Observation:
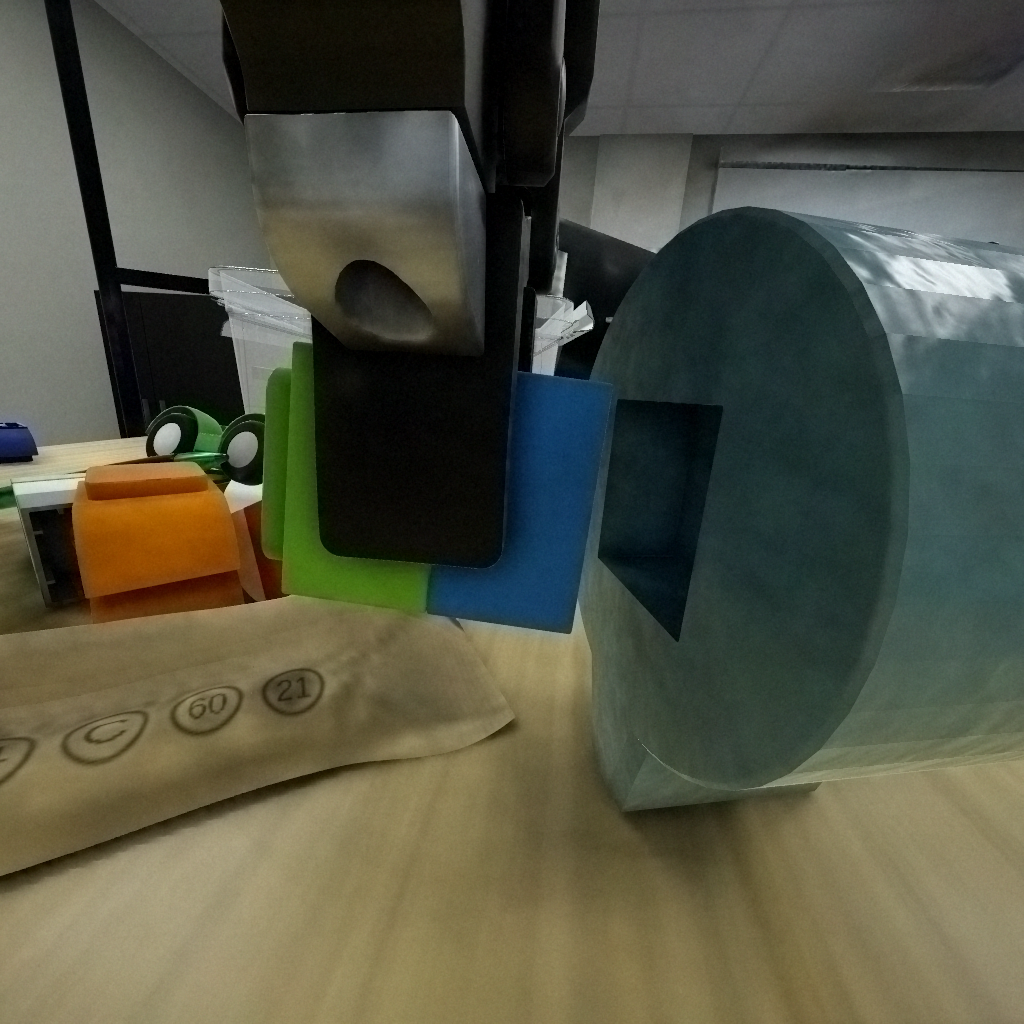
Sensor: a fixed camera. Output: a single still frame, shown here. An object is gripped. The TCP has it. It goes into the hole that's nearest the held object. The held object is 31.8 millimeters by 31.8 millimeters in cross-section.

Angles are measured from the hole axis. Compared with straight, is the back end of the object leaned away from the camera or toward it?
Away from the camera

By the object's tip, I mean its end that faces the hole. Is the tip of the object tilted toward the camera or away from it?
toward

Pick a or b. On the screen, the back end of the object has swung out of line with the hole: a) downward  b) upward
b

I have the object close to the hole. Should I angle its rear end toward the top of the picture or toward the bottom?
Bottom
